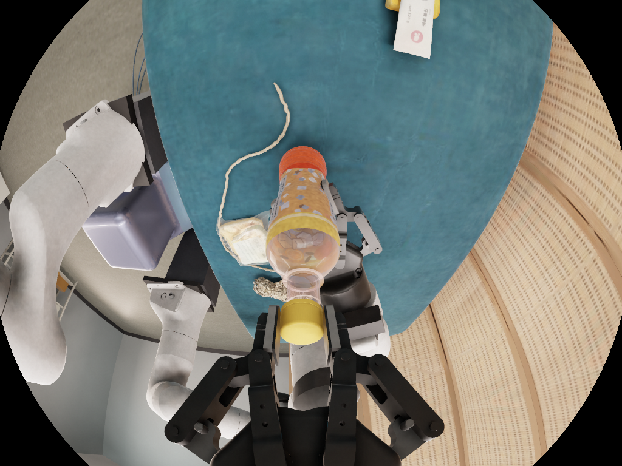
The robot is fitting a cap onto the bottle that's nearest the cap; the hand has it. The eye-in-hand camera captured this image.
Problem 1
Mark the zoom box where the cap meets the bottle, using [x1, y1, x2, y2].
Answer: [250, 270, 350, 370]
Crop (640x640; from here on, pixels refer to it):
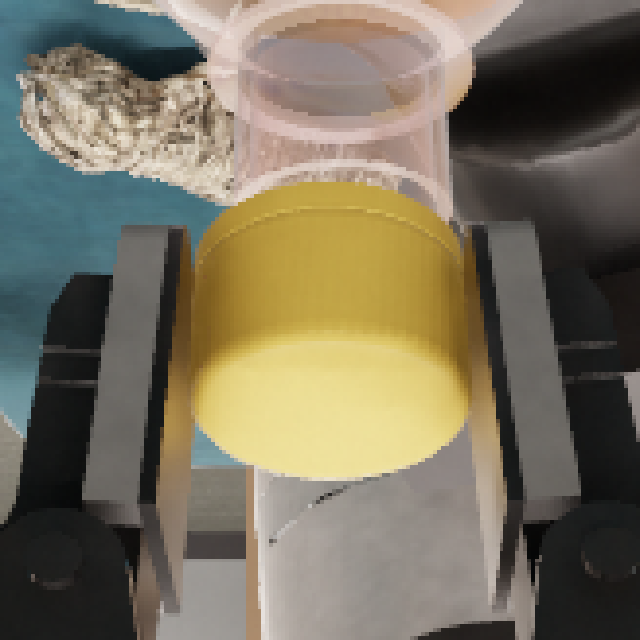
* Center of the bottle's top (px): [342, 214]
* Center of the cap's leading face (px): [329, 270]
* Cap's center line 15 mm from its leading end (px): [330, 375]
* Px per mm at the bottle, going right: 8.7
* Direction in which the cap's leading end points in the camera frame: [-0.03, -0.50, 0.86]
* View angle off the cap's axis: 50.6 degrees
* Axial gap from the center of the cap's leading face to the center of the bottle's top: 6.0 mm
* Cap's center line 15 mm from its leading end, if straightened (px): [332, 390]
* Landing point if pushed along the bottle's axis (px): [328, 224]

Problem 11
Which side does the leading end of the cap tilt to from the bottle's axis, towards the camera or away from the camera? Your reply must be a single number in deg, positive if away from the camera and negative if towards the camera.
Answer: 14.0

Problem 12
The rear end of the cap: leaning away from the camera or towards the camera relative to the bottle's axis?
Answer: Towards
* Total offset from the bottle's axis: 3.1 mm
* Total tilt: 14.0 degrees
